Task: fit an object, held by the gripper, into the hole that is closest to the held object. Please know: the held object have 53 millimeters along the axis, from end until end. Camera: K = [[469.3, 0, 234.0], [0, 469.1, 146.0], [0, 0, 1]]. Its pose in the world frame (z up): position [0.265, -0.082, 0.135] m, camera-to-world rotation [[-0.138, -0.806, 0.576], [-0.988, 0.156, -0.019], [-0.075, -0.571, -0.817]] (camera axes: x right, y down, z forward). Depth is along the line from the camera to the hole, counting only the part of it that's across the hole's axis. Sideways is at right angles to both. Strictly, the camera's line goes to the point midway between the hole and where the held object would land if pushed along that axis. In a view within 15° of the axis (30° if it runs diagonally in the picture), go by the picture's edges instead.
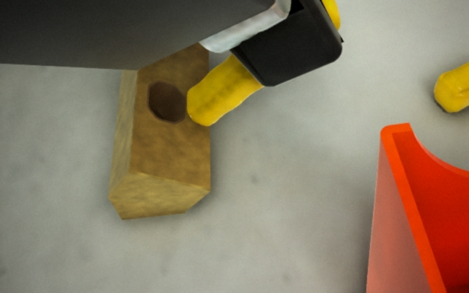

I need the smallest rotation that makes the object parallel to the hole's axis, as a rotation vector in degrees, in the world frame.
[-9, 0, -1]

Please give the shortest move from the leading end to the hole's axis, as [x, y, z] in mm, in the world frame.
[2.4, 7.1, 5.4]

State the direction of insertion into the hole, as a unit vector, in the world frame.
[0.11, 0.57, -0.81]

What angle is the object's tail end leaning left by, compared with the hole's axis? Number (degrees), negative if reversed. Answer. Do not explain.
-7

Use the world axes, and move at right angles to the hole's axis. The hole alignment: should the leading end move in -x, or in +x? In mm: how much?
2.4 mm +x

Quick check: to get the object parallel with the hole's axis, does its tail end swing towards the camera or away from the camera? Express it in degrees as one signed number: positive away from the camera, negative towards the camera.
-5

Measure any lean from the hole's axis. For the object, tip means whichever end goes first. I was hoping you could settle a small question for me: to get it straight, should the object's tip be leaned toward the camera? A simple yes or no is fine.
No

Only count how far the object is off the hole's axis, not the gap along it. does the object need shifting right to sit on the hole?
no

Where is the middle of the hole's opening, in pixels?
(166, 101)

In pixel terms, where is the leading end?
(197, 110)

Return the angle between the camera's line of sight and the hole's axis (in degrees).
42

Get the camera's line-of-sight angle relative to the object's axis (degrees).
50

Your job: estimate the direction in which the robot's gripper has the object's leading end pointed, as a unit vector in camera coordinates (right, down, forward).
[-0.65, 0.43, 0.63]

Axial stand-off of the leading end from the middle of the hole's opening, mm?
3.1 mm

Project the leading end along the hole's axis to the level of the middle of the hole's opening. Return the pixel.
(192, 115)

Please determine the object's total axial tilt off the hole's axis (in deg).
9
